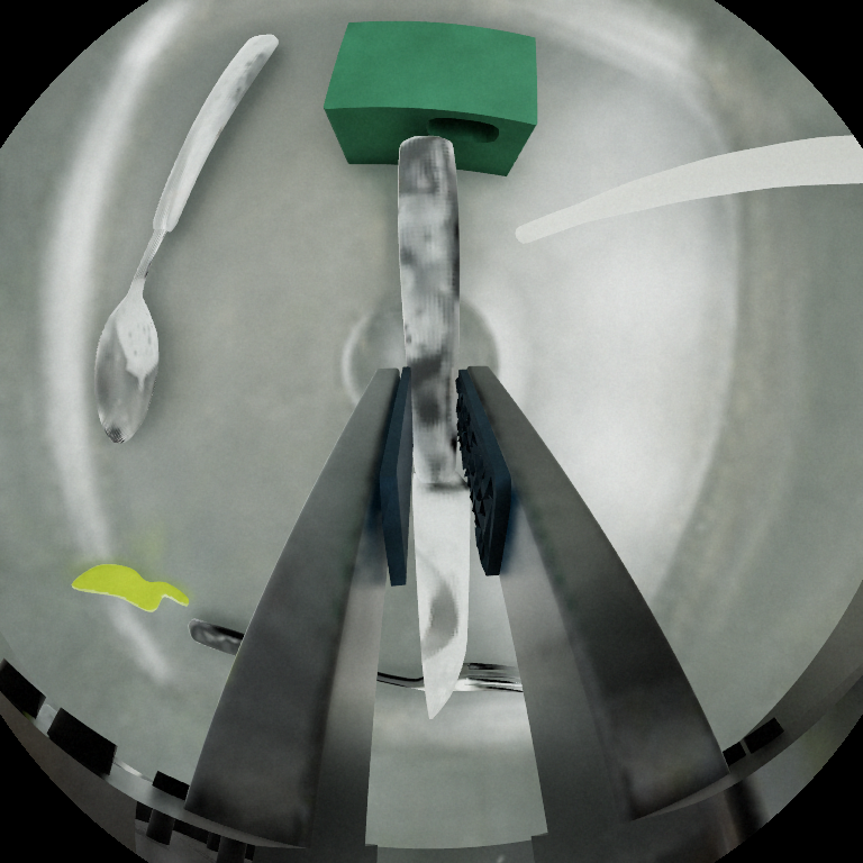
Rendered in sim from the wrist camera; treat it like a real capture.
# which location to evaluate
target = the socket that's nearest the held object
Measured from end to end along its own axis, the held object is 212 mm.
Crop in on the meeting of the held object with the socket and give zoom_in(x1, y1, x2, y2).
zoom_in(350, 70, 570, 290)
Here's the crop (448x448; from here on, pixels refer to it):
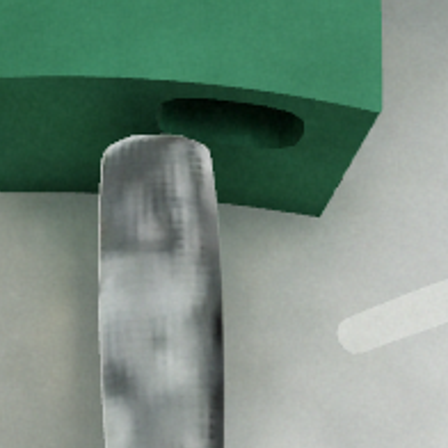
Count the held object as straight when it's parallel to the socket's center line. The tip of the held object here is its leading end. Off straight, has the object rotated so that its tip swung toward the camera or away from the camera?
Away from the camera
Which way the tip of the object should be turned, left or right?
It should be turned to the right.
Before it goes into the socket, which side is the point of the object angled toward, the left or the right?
It's angled toward the left.
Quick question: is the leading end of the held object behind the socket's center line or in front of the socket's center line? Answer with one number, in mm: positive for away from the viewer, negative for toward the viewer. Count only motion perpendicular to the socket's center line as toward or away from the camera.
2.6
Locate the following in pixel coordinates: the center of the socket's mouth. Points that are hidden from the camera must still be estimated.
[230, 123]
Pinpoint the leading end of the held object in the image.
[156, 142]
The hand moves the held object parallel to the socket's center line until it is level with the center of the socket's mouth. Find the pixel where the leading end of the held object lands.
[158, 125]
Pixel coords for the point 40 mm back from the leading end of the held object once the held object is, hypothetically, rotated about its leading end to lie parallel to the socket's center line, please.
[129, 389]
